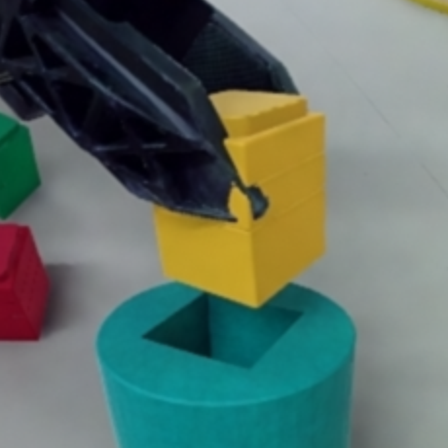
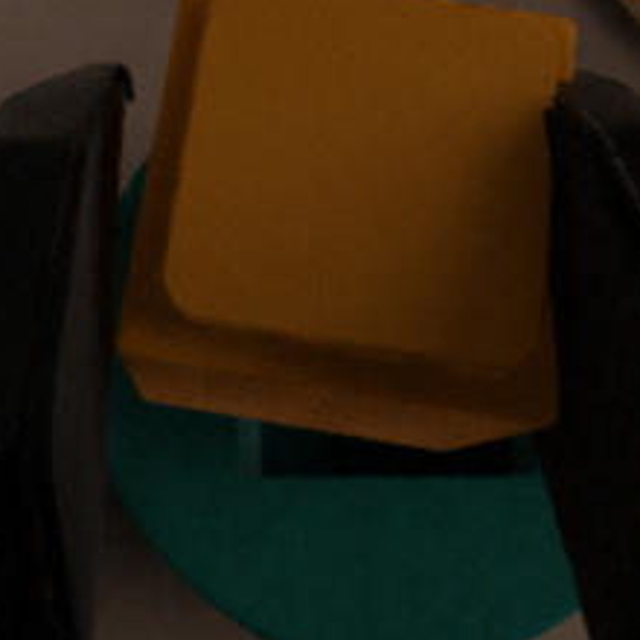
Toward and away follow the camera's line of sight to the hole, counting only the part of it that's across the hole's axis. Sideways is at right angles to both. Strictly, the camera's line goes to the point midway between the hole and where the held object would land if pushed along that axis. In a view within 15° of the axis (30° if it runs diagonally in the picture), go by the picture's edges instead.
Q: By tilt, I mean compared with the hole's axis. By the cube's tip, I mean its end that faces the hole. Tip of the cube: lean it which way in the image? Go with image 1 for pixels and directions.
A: Left

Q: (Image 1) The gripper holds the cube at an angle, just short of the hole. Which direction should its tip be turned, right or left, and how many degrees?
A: Left, 5.2 degrees

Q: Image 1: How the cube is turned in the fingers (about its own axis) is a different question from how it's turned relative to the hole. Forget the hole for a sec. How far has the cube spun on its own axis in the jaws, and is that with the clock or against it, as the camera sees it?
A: 9.2 degrees with the clock

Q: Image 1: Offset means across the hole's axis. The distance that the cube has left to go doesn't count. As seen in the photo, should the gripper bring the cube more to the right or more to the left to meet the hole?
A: It should bring it more to the left.

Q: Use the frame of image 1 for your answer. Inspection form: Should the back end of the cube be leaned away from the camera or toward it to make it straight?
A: The back end should be leaned 6.9° away from the camera.

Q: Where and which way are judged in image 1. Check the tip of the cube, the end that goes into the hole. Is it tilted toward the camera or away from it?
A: Away from it

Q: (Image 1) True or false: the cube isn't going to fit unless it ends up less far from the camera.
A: True

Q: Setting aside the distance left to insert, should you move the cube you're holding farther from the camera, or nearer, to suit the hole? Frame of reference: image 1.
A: Nearer

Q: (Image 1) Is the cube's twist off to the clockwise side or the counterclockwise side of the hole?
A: clockwise

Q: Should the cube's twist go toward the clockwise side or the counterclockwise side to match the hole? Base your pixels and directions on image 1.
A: counterclockwise
